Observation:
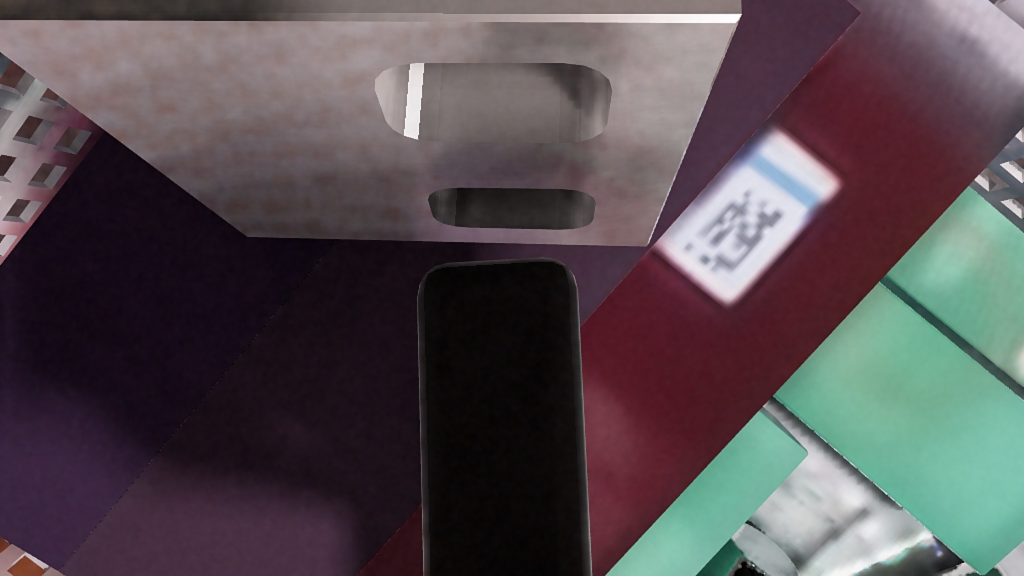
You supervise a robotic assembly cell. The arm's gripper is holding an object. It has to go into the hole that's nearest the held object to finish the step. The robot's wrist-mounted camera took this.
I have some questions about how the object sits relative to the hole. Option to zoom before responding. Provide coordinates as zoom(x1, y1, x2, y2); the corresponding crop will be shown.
zoom(270, 6, 840, 576)
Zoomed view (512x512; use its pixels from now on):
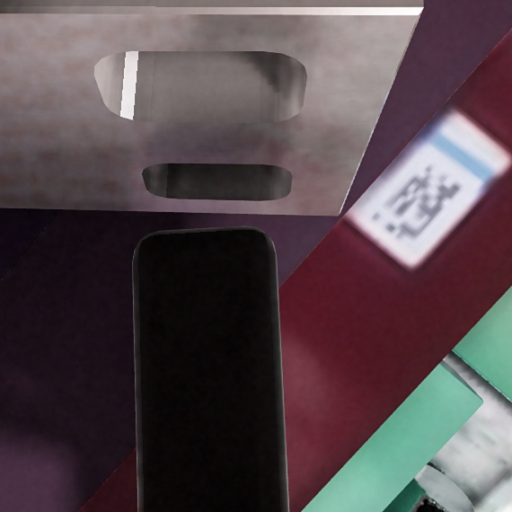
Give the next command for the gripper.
Swing the object's back end 5° left, pivoting on its leading end. Shift the object 1.8 mm right and 4.0 mm toward the camera. Then guide it straight in.
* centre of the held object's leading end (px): [203, 233]
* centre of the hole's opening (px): [216, 183]
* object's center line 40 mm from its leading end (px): [212, 484]
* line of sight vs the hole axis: 70°
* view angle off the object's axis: 76°
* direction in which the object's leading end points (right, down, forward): [-0.04, -0.97, 0.22]
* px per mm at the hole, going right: 6.1
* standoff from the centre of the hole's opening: 7.7 mm
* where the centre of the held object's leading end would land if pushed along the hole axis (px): [205, 190]
